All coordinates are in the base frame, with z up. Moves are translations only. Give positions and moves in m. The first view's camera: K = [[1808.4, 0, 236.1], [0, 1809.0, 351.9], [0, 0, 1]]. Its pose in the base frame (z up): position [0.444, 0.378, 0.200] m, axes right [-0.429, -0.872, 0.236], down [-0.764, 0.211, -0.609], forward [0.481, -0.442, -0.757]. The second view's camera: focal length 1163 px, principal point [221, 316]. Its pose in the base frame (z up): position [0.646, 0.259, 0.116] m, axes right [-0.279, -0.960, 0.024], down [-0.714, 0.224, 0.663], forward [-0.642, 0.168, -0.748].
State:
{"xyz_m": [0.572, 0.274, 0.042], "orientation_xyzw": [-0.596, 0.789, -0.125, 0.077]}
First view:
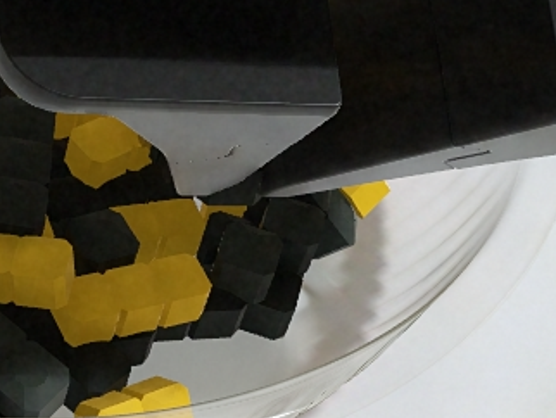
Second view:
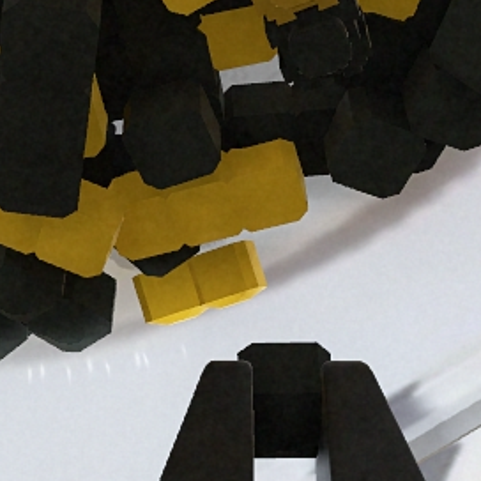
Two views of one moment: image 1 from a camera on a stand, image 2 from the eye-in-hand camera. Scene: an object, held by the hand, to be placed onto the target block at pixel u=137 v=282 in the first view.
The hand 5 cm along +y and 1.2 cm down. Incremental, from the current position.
[0.000, 0.050, -0.012]
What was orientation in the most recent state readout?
[-0.596, 0.789, -0.125, 0.077]
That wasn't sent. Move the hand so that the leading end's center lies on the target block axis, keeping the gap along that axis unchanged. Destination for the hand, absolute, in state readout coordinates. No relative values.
[0.575, 0.280, 0.042]
